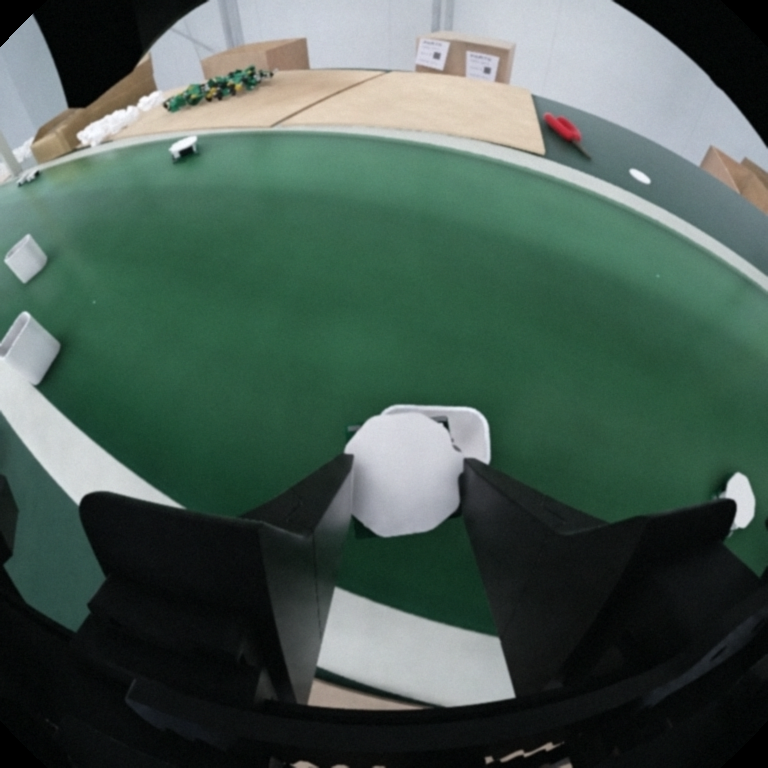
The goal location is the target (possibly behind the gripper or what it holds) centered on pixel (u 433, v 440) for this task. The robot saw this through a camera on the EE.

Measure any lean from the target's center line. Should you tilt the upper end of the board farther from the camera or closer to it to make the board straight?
farther
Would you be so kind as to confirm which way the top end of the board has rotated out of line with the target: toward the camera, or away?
Toward
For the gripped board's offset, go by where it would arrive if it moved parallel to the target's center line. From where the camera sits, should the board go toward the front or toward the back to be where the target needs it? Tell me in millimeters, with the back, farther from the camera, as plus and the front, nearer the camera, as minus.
+17.7 mm
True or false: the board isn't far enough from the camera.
True
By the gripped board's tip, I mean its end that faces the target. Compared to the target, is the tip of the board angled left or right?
Left.
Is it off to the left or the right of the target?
left
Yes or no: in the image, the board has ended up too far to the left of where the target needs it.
Yes
